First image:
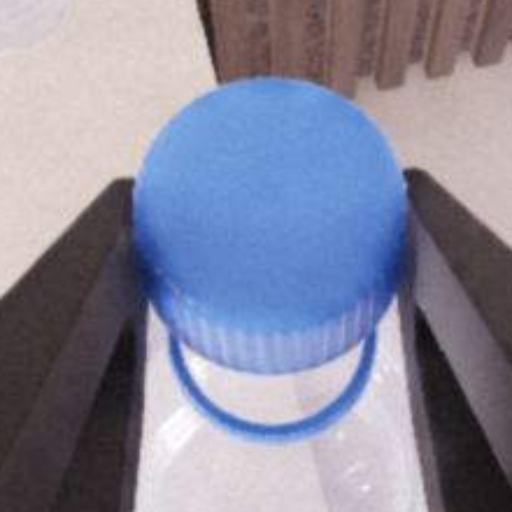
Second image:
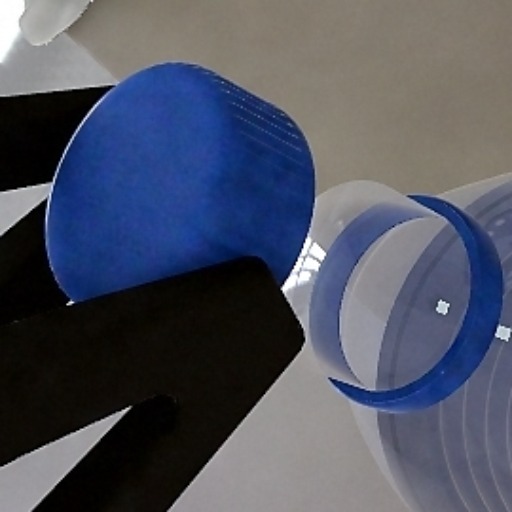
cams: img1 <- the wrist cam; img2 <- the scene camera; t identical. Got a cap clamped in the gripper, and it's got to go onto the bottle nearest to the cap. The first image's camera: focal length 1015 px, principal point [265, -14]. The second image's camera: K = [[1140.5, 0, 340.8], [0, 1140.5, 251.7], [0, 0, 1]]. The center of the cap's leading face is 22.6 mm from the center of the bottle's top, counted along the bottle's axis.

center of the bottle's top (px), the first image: [271, 302]
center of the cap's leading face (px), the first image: [271, 241]
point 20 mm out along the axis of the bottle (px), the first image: [270, 248]
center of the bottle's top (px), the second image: [340, 275]
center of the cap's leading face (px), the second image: [214, 222]
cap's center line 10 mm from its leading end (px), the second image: [150, 191]
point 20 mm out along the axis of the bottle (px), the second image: [230, 227]
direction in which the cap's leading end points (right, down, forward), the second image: [0.61, 0.32, 0.73]
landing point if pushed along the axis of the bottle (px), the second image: [340, 276]
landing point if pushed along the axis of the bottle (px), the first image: [272, 303]
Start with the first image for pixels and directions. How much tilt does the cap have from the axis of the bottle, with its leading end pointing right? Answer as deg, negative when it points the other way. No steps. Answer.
0
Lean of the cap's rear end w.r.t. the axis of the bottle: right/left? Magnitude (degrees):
0 degrees
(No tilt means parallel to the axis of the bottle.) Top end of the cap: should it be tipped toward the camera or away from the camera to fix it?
toward
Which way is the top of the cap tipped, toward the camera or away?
away
